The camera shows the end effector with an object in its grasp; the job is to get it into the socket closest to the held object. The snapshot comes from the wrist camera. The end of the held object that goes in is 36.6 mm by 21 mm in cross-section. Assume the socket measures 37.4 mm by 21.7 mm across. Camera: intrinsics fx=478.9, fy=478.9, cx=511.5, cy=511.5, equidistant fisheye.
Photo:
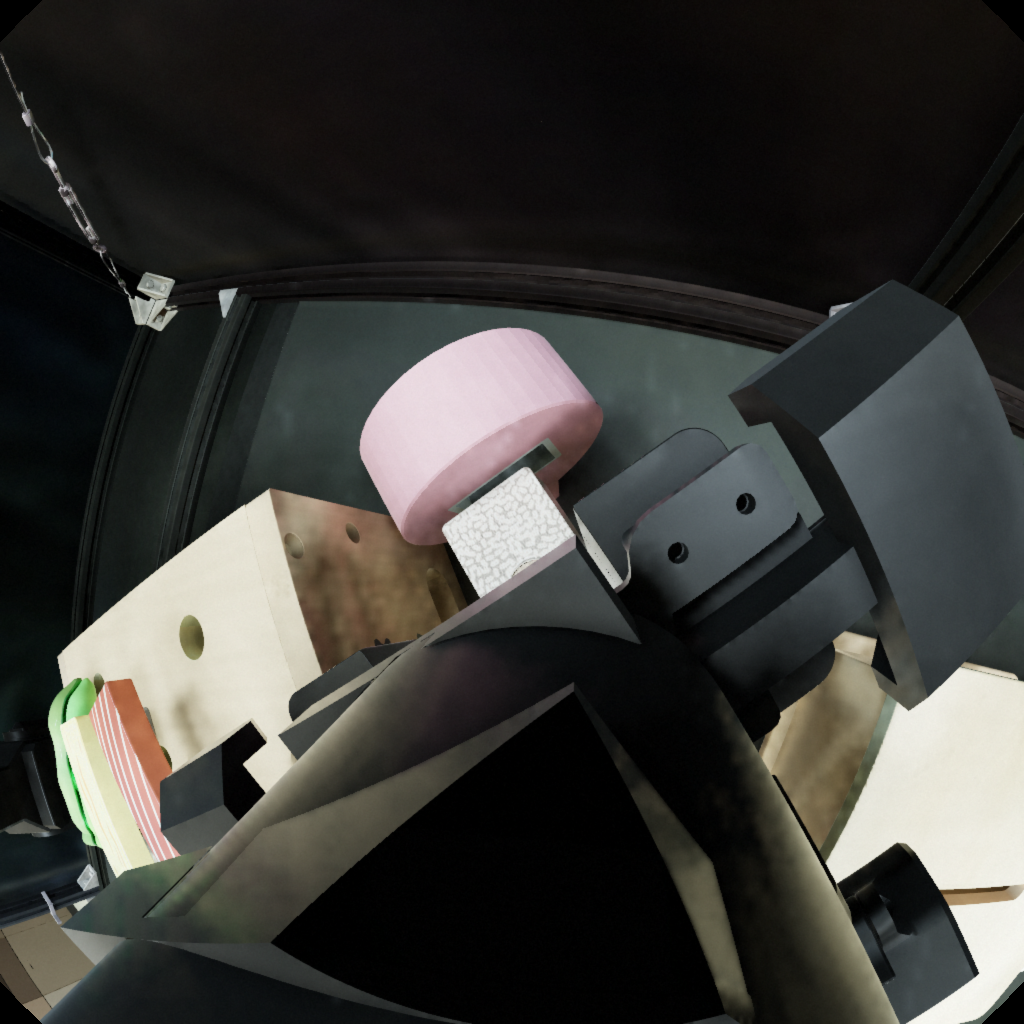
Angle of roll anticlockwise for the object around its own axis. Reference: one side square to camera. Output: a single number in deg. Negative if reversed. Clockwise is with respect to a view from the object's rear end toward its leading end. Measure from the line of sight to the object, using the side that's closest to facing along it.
10
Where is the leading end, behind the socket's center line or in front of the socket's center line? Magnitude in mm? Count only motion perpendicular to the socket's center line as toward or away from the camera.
in front, 4 mm
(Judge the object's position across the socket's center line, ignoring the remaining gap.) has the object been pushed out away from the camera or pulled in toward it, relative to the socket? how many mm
pulled in toward the camera, 4 mm
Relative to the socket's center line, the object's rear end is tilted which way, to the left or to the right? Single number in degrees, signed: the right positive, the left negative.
-1
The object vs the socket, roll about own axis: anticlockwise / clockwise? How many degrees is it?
clockwise, 1°
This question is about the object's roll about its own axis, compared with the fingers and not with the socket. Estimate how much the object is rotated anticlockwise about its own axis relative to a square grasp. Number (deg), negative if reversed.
-1
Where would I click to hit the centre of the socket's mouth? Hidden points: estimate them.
(507, 480)
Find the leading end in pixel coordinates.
(493, 502)
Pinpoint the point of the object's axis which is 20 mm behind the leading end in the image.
(522, 549)
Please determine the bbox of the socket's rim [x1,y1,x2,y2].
[455, 442, 555, 513]
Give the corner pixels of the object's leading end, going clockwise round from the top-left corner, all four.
(439, 526), (527, 463), (543, 481), (464, 536)
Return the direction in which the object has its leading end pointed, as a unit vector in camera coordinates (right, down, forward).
[-0.50, -0.79, 0.35]
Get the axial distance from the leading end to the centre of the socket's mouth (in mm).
5 mm
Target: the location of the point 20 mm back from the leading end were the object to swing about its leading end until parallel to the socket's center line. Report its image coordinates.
(523, 550)
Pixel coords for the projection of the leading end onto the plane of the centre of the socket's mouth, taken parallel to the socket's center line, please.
(485, 490)
